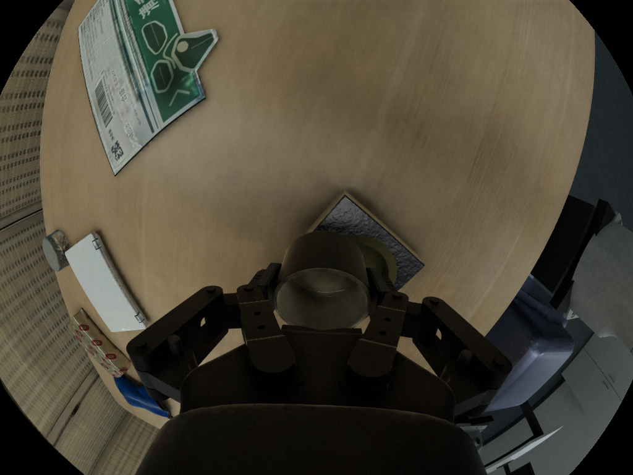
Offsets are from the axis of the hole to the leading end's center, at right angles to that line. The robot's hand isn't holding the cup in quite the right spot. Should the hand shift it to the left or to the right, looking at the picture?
It should shift it to the right.
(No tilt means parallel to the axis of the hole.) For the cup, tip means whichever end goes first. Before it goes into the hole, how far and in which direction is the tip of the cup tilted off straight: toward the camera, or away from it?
9° toward the camera
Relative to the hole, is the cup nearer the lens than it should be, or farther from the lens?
Nearer
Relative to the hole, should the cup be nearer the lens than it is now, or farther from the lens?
Farther
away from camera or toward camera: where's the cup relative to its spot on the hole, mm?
toward camera, 22.8 mm
